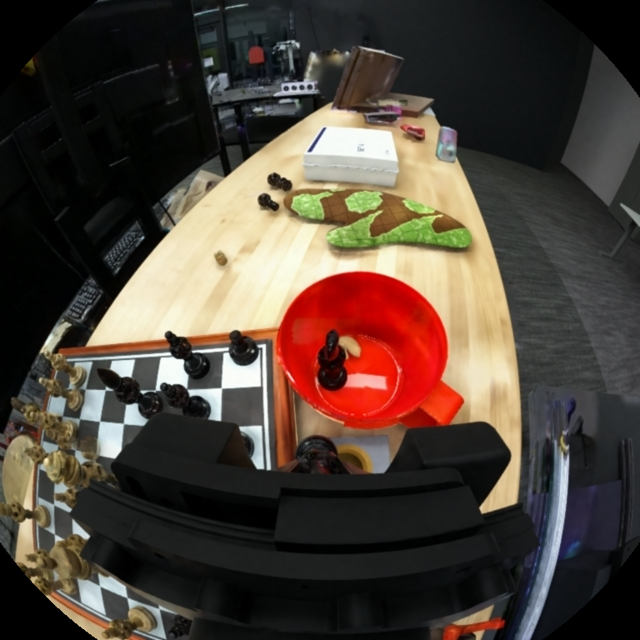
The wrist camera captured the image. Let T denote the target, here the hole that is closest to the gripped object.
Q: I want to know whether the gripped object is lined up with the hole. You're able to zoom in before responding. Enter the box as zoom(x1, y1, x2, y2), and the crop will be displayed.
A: zoom(200, 410, 370, 580)
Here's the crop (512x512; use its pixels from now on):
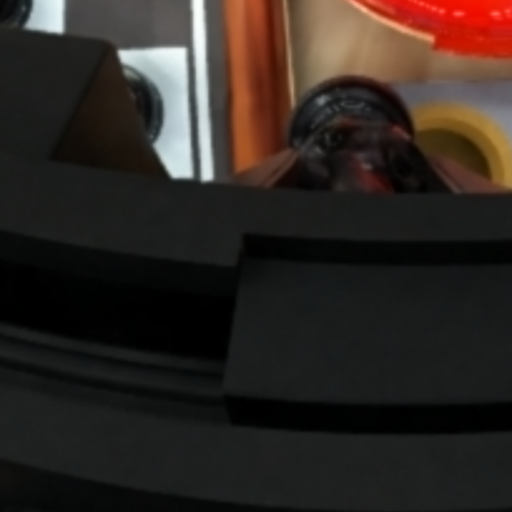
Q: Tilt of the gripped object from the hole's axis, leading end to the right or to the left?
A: Left
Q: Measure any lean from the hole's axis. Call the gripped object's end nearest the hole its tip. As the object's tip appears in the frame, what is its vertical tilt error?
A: Tip tilted up
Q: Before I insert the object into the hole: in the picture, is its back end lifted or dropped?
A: Dropped
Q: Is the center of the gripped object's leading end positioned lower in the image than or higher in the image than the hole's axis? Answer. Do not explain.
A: Higher
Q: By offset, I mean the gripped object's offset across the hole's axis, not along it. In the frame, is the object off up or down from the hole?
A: up
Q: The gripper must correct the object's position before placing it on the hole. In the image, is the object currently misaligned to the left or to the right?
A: To the left
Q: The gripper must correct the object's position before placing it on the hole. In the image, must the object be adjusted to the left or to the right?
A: To the right
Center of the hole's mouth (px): [440, 178]
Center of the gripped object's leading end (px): [351, 136]
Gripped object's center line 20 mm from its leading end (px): [354, 154]
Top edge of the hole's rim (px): [439, 117]
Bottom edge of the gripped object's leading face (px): [350, 196]
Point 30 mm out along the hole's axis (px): [450, 170]
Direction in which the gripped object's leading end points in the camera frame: [-0.05, 0.30, 0.95]
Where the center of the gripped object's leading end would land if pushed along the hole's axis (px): [352, 140]
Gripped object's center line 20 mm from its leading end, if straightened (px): [347, 127]
